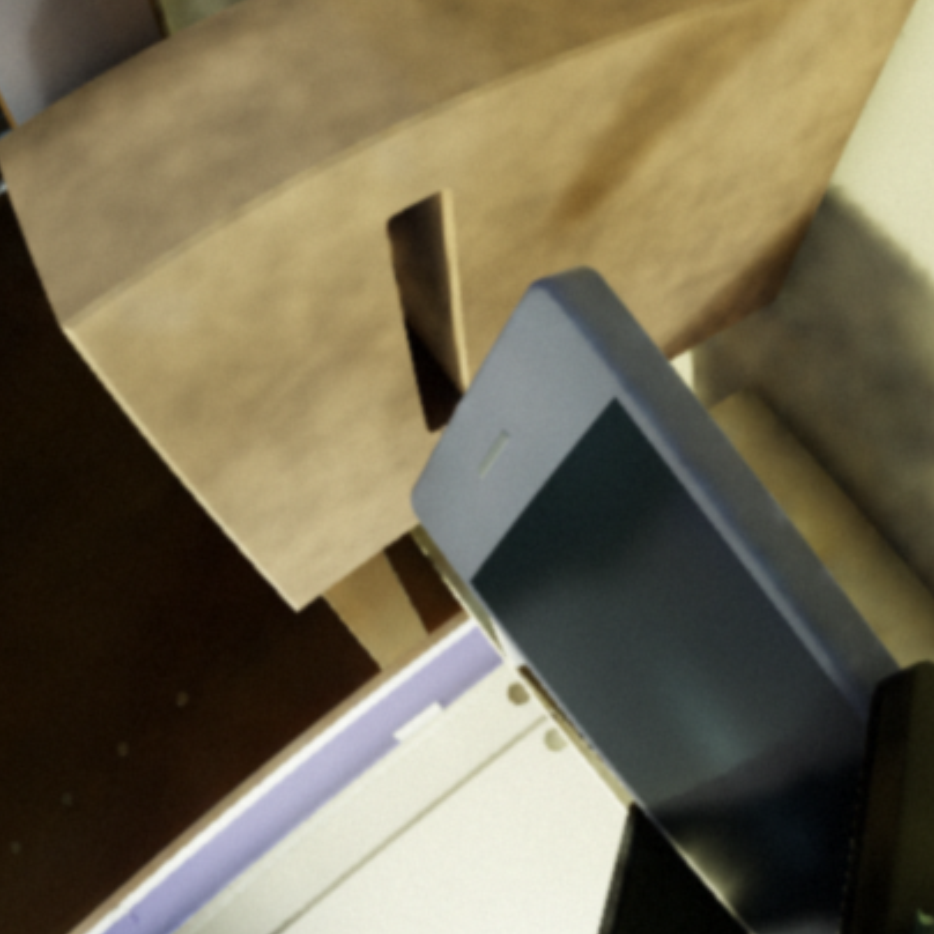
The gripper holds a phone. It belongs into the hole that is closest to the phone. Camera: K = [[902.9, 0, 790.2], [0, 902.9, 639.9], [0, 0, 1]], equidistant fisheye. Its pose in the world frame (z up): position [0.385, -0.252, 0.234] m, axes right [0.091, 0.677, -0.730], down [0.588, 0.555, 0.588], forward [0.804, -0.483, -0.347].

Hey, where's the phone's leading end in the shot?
(477, 390)
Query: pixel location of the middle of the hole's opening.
(435, 331)
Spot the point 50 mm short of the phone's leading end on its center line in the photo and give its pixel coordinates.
(716, 703)
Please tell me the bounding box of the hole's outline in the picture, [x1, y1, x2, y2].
[384, 185, 472, 436]
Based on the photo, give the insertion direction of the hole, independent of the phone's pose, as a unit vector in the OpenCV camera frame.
[-0.63, -0.77, 0.02]
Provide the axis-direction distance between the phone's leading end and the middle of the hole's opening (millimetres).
12.3 mm
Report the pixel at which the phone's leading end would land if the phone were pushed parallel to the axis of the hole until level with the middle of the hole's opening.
(428, 325)
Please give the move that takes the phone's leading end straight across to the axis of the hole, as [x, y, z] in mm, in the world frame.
[1.9, -1.1, -0.9]
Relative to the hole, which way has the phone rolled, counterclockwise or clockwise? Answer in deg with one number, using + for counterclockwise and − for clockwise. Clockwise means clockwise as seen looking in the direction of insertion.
-22
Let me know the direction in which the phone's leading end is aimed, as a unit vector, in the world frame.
[-0.62, -0.78, 0.02]
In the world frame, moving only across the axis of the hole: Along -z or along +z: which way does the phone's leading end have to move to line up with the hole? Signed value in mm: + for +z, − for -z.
-0.9
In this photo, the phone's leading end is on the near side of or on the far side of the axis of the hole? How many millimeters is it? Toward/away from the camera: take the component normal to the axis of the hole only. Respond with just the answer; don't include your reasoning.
Near side, 2.3 mm
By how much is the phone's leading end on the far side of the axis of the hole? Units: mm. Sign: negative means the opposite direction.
-2.3
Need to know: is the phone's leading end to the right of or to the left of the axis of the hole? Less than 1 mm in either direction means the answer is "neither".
neither
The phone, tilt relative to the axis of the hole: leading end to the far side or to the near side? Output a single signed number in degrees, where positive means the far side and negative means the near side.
-9
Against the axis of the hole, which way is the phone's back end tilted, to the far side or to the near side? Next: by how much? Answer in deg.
Far side, 9°
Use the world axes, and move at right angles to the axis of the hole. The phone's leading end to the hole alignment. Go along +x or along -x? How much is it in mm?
+x, 1.9 mm
